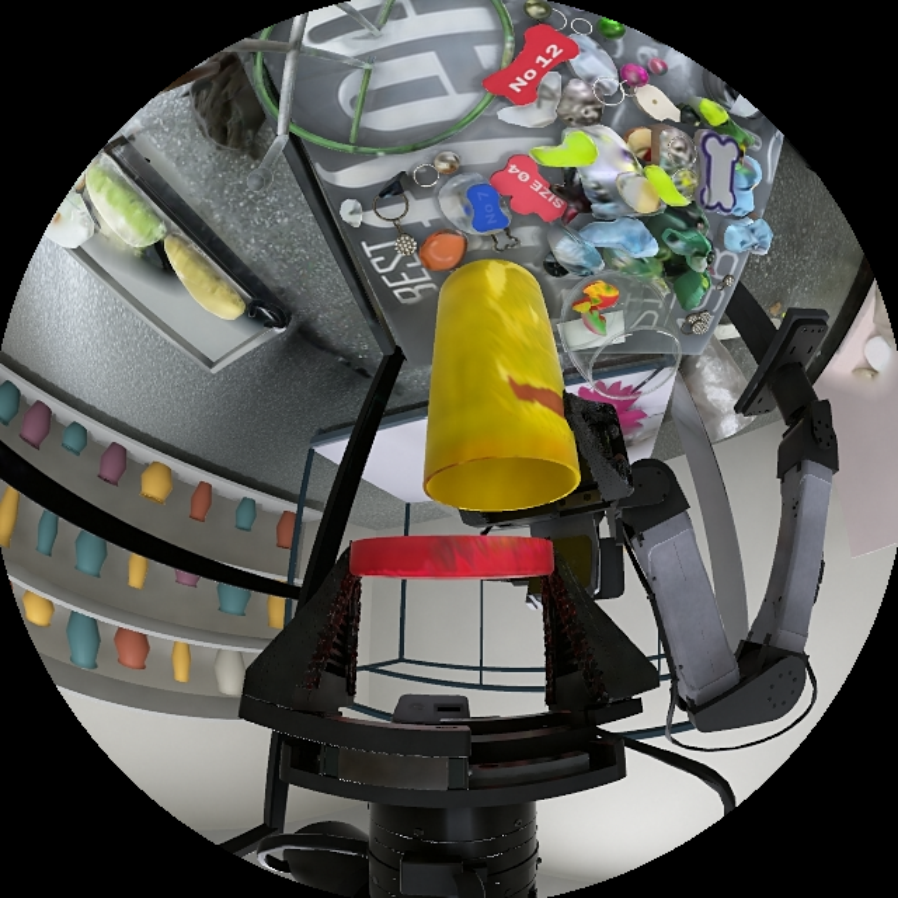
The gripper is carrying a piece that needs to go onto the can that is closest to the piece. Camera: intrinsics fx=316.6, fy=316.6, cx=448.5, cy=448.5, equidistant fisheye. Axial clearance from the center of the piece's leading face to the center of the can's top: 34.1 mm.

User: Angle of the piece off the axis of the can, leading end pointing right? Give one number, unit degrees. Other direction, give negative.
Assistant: -1
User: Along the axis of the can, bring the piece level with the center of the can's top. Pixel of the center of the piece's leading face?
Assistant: (452, 478)
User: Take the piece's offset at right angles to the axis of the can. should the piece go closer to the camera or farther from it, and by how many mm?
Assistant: farther from the camera, 17 mm
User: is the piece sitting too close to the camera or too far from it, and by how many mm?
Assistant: too close to the camera, 17 mm
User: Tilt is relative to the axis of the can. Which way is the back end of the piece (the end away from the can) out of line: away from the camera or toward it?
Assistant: Away from the camera
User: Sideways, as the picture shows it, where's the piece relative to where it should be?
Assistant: Too far left
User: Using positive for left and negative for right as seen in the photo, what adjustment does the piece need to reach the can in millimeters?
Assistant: -24 mm
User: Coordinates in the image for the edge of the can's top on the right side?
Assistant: (578, 486)
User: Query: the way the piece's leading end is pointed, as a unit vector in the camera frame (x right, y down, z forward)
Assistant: [0.00, -0.91, 0.41]
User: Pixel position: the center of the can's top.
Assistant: (501, 489)
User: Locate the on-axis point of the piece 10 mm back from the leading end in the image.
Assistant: (451, 572)
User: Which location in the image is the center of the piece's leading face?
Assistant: (451, 550)
